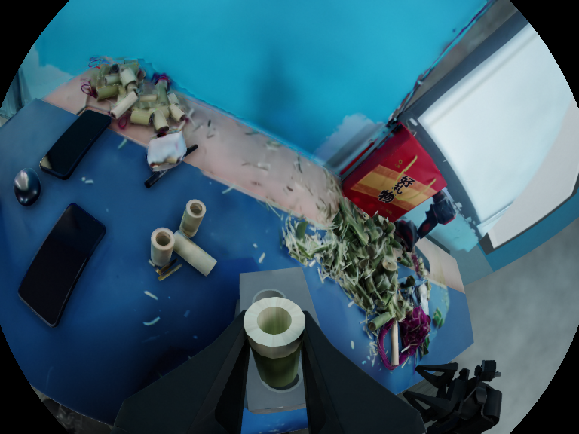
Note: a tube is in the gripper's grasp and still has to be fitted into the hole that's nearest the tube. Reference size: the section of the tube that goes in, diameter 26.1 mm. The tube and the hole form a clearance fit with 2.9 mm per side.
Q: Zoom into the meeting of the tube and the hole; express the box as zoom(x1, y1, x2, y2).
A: zoom(230, 274, 390, 434)
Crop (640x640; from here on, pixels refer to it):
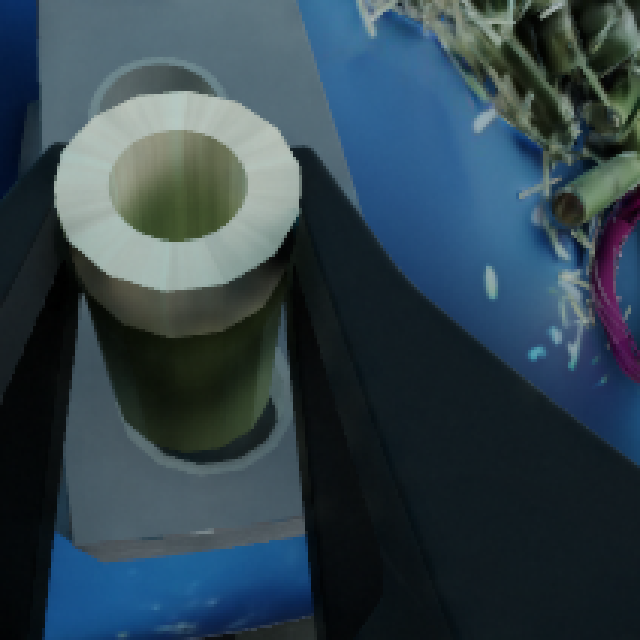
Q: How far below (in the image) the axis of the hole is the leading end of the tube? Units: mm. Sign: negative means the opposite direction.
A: 7
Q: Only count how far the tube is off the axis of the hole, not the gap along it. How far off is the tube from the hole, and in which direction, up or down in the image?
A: 7 mm down
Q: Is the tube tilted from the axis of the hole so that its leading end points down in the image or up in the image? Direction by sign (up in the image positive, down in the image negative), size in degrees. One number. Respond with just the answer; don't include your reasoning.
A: -4
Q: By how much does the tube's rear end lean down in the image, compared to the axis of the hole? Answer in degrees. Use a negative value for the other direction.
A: -4
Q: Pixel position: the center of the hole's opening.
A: [205, 393]
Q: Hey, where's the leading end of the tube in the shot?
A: [191, 382]
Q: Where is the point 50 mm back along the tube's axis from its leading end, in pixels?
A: [180, 244]
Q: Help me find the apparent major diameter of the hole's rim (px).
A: 157 px
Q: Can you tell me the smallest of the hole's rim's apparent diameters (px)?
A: 137 px
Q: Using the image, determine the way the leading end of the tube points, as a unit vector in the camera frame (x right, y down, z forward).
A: [-0.02, 0.88, 0.48]
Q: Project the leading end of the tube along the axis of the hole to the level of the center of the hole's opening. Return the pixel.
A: [197, 425]
